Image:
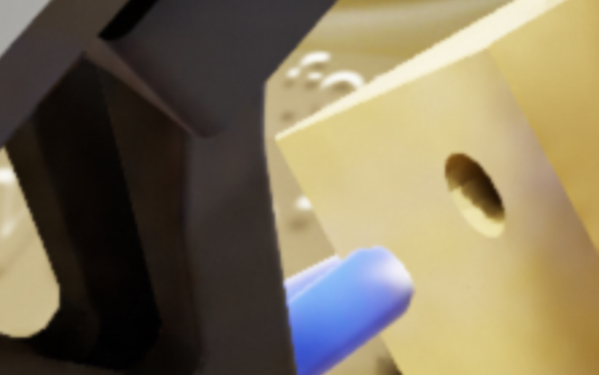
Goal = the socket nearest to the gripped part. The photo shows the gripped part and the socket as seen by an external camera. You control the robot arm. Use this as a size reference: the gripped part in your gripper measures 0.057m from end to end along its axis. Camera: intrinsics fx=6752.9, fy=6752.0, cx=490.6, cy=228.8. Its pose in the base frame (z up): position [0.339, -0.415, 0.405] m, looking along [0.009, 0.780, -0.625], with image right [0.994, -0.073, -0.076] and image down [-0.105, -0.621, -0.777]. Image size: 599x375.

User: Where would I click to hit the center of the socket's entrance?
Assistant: (475, 194)
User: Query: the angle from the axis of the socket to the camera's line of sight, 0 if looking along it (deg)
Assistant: 62
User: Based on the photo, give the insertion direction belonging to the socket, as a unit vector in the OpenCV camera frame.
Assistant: [0.76, -0.45, 0.46]
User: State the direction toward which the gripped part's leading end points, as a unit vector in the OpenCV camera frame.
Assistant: [0.74, -0.57, 0.36]
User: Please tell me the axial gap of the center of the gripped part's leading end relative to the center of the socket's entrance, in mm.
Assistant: 9
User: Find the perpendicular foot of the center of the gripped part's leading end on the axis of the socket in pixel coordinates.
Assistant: (393, 242)
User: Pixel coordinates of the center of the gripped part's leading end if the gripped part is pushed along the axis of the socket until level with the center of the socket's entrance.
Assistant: (479, 221)
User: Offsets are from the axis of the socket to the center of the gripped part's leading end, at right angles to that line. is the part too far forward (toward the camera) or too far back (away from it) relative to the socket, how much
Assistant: too far back, 2 mm
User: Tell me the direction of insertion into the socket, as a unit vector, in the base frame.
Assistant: [0.81, 0.59, 0.00]
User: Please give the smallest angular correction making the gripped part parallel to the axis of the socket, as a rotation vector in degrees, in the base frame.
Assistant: [-5, 7, 0]
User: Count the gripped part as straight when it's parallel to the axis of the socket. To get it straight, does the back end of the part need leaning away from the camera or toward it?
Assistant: Toward the camera
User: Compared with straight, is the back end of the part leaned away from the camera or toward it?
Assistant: Away from the camera
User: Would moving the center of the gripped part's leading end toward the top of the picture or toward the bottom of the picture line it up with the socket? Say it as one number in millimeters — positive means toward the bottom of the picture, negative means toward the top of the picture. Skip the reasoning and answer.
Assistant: -2
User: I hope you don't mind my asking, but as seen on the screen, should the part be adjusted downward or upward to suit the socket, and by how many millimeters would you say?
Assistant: Upward, 2 mm
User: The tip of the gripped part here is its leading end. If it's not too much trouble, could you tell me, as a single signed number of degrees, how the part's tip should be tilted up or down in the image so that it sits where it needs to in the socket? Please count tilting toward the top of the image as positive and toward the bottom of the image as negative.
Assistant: -6°
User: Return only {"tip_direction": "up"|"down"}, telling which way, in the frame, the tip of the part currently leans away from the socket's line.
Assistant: {"tip_direction": "up"}
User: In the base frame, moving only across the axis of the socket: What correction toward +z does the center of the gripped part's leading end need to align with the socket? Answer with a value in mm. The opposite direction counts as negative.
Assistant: 3
